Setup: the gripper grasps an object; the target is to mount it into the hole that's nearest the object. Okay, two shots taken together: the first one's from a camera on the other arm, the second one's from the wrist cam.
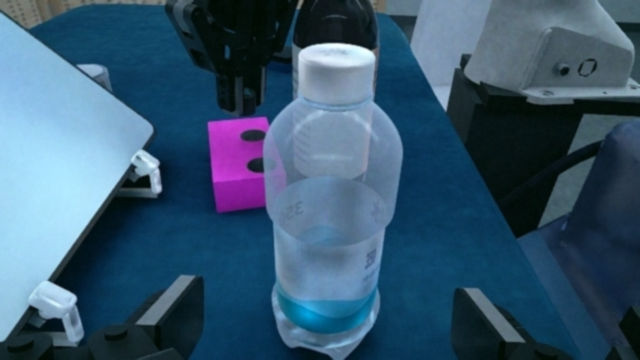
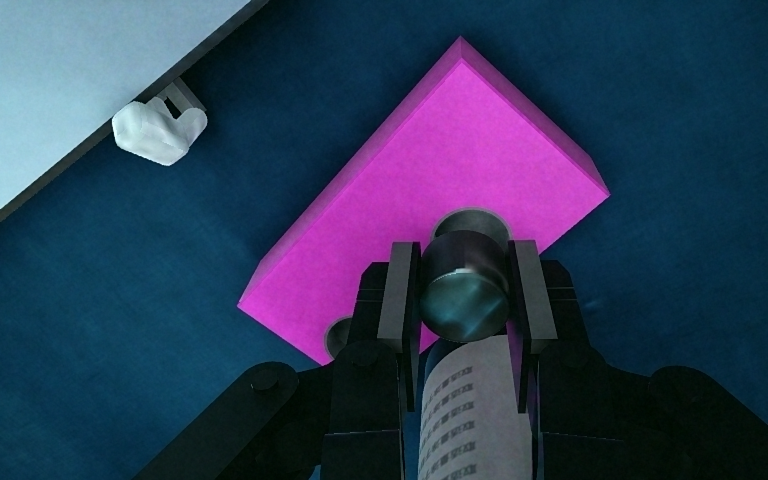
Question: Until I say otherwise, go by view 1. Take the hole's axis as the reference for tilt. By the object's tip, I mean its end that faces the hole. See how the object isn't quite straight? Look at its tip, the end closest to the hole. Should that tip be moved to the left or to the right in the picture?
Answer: Right

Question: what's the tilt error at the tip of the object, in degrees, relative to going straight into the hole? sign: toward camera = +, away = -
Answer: -3°

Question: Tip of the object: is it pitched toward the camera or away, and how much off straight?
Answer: Away, 3°

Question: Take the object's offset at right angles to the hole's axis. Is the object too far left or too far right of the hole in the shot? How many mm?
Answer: Left, 7.2 mm

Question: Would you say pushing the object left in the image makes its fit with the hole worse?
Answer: Yes

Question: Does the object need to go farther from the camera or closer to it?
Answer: Closer to the camera, by 2.7 mm.

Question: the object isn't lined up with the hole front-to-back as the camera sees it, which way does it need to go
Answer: forward, toward the camera

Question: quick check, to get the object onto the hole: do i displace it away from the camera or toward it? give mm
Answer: toward the camera, 2.7 mm
